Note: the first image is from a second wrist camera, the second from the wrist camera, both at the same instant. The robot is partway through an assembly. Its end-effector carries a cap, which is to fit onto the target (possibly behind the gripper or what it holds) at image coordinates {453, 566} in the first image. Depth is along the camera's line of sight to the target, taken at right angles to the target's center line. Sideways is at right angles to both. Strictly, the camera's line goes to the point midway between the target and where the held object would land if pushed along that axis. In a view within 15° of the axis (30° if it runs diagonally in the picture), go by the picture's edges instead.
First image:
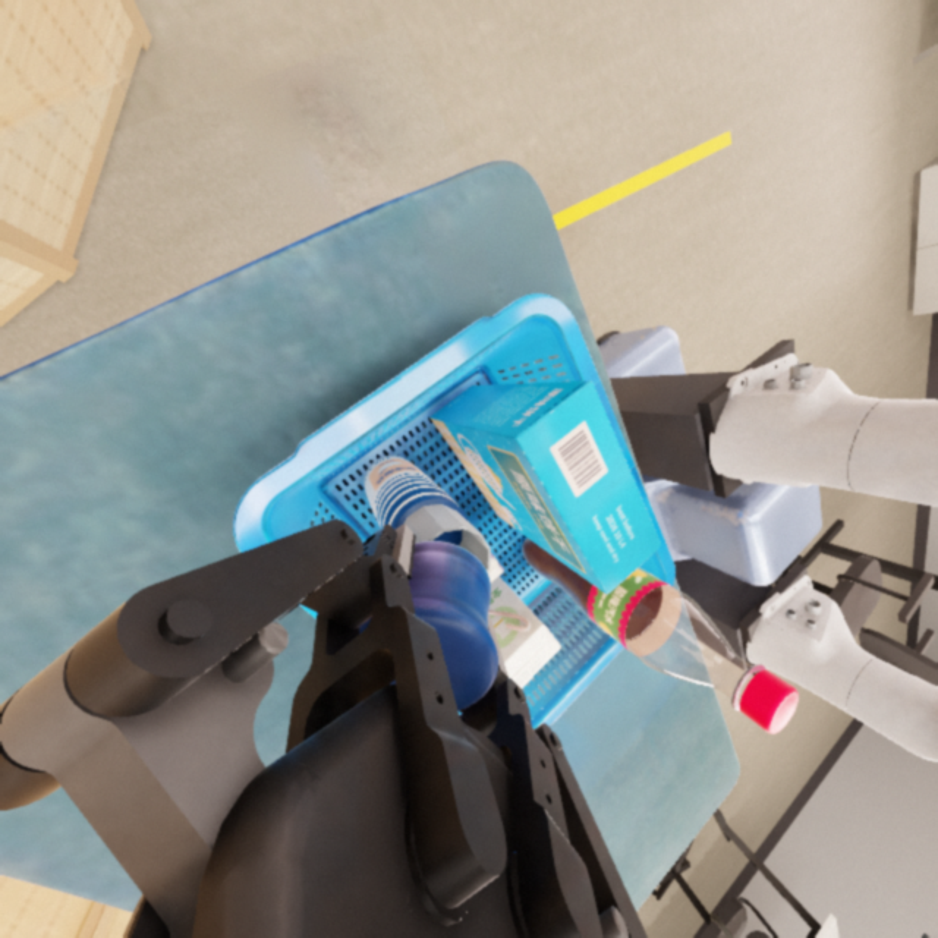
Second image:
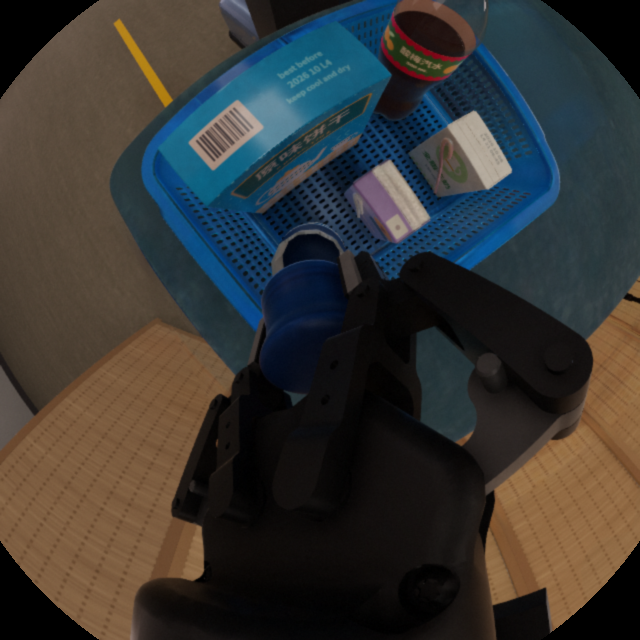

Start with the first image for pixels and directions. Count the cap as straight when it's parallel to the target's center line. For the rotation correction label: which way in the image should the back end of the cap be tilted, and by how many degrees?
Right, 26°
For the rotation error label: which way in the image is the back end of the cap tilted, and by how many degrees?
Left, 26°
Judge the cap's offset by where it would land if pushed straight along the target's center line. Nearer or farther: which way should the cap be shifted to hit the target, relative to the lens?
Farther
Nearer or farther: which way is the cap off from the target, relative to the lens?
Nearer
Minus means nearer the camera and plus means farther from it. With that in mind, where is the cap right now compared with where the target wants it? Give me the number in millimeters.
-6.2 mm
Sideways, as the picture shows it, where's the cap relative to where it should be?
Too far left
